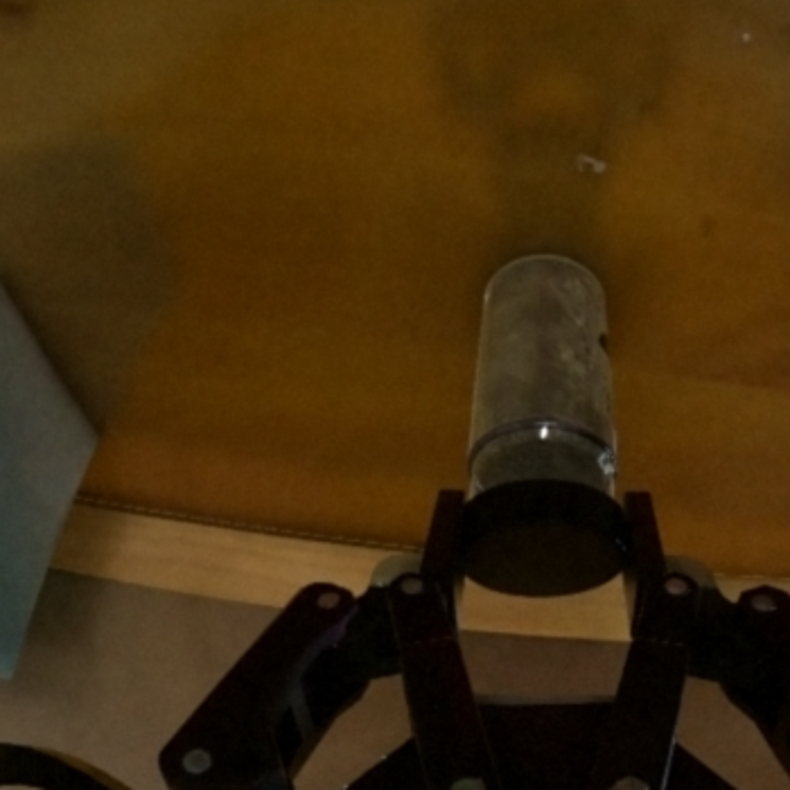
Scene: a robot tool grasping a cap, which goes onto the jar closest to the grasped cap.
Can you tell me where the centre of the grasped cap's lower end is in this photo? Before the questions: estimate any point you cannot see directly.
(541, 523)
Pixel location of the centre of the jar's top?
(541, 504)
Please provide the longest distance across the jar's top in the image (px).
145 px
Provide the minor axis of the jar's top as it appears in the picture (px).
82 px
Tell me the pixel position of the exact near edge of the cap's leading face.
(542, 478)
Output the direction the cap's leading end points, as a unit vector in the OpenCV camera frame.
[-0.02, -0.79, 0.61]
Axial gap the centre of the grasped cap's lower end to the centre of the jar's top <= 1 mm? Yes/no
no
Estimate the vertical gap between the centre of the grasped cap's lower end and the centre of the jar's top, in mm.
8 mm
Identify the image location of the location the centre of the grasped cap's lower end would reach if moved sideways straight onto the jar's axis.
(541, 527)
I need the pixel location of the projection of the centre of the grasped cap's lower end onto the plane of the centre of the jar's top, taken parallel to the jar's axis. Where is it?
(541, 499)
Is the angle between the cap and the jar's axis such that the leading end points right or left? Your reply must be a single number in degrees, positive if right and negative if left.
-1
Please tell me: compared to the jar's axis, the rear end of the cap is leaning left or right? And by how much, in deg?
right, 1°
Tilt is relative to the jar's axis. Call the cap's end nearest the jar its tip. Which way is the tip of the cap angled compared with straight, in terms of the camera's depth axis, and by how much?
Toward the camera, 4°
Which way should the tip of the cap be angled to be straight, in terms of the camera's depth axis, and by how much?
Away from the camera, 4°
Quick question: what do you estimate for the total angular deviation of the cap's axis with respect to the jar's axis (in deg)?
4°
